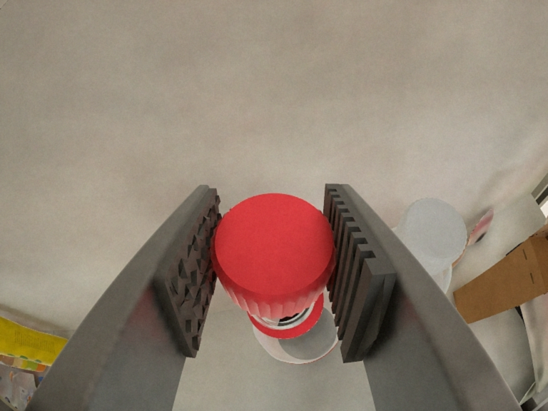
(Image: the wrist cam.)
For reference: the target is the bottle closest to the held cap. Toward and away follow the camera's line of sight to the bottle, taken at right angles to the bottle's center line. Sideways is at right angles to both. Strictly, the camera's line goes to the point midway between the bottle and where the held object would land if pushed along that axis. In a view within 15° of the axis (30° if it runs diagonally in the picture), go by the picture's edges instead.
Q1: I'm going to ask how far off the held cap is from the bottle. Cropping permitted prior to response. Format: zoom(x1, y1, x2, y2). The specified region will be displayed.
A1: zoom(200, 200, 370, 370)
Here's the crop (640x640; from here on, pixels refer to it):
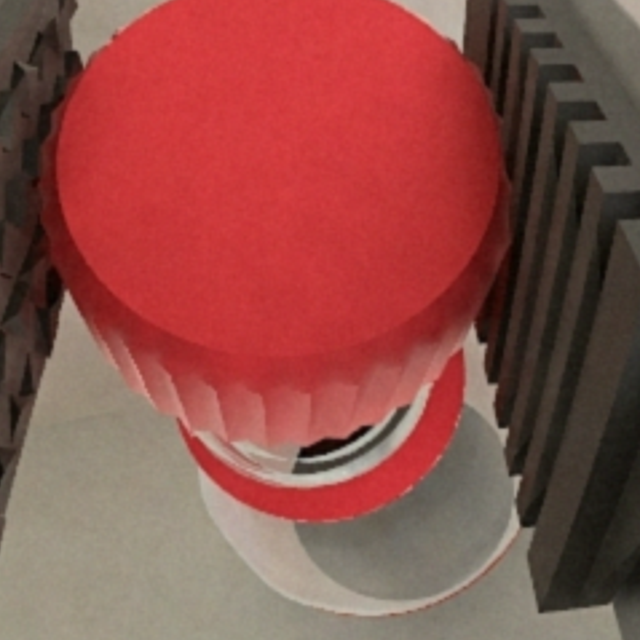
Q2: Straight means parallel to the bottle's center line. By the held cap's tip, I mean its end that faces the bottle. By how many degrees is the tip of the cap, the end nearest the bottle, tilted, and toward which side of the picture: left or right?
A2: 11° to the left
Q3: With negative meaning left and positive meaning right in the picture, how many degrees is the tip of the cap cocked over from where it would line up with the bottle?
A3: -11°
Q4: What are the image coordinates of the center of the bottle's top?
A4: (293, 343)
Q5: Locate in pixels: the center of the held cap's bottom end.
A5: (279, 255)
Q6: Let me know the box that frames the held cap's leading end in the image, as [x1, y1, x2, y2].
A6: [80, 89, 480, 452]
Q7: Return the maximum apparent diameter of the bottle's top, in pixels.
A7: 268 px
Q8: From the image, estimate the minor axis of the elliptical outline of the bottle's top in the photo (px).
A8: 250 px
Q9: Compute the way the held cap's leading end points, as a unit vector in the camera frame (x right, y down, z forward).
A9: [0.01, 0.63, 0.78]
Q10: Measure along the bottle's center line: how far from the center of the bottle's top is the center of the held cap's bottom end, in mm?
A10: 19.7 mm
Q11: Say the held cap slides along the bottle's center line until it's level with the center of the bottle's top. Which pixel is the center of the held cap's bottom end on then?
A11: (317, 323)
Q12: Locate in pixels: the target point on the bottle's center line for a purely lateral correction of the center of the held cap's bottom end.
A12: (249, 280)
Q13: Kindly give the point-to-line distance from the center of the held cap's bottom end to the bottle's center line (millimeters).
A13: 3.0 mm
